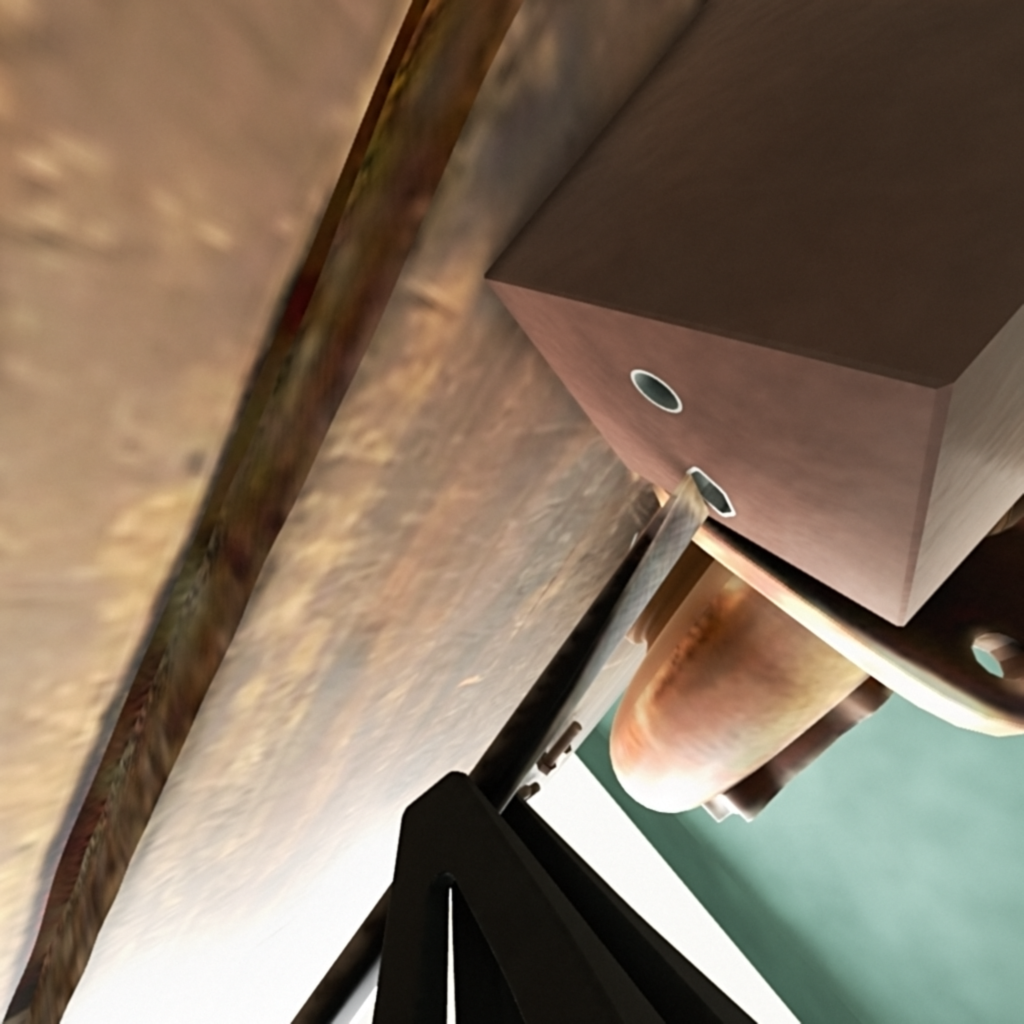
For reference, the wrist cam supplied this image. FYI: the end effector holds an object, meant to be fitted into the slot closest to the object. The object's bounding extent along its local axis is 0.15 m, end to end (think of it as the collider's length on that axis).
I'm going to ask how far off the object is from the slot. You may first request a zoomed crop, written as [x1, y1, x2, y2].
[490, 390, 790, 690]
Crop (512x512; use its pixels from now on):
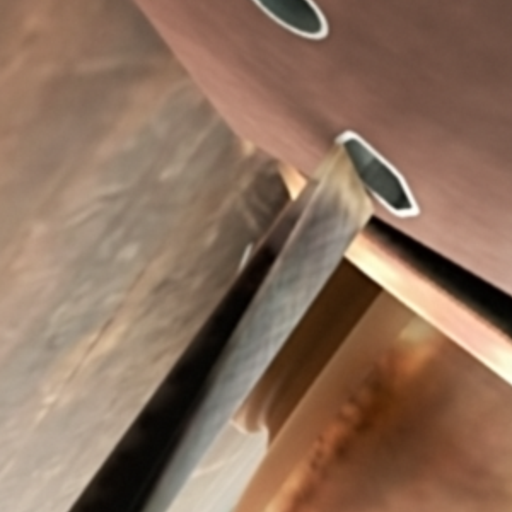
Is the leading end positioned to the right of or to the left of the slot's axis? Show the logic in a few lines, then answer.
Leading end at (356, 178), slot at (376, 176)
Gap along the axis ≈ 0.9 mm
Pushed straight in, it lands at (361, 172)
Its miss has a component of 14.7 px to the left
Scale that way ≈ 8.49 px/mm
Offset = 14.7 / 8.49 = 1.7 mm
=> Left
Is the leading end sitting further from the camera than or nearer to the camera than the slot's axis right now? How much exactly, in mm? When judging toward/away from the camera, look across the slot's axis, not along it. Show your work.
Leading end at (356, 178), slot at (376, 176)
Gap along the axis ≈ 0.9 mm
Pushed straight in, it lands at (361, 172)
Its miss has a component of 5.9 px further from the camera
Scale that way ≈ 2.07 px/mm
Offset = 5.9 / 2.07 = 2.9 mm
=> 2.9 mm further
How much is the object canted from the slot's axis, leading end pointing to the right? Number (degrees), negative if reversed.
-5
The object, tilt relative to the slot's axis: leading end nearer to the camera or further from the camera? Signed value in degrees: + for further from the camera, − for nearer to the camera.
6
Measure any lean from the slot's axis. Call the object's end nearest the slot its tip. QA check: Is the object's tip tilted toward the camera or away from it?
The tip is tilted 6° away from the camera.
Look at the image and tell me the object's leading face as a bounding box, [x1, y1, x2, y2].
[333, 140, 376, 212]
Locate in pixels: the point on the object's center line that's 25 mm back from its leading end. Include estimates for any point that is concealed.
(241, 339)
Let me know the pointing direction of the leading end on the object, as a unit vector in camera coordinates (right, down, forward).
[0.60, -0.79, 0.09]
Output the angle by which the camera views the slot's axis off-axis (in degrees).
76
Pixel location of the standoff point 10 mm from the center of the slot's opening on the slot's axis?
(322, 239)
